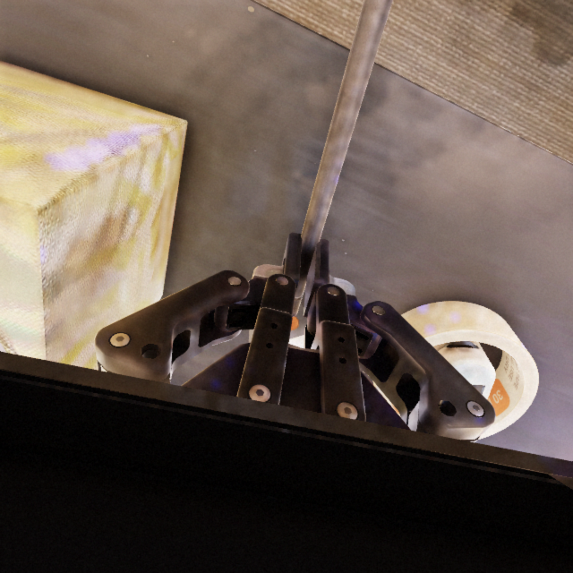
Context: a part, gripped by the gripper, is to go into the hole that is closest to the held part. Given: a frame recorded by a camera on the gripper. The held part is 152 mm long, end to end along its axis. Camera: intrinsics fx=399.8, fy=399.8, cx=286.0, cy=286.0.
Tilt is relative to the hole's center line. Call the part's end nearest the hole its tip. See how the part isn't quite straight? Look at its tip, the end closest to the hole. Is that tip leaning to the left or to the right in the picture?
Left
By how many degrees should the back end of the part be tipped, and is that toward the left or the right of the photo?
5°, toward the left.
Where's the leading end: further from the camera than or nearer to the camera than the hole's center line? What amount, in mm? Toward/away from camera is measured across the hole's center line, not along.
4.8 mm further
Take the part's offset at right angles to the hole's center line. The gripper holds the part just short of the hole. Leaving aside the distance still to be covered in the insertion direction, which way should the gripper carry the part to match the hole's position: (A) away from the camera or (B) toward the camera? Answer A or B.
B
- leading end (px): x=289, y=312
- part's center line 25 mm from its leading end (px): x=298, y=278
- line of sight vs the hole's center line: 42°
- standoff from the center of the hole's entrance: 2.7 mm
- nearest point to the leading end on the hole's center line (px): x=286, y=318
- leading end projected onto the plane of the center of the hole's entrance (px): x=288, y=315
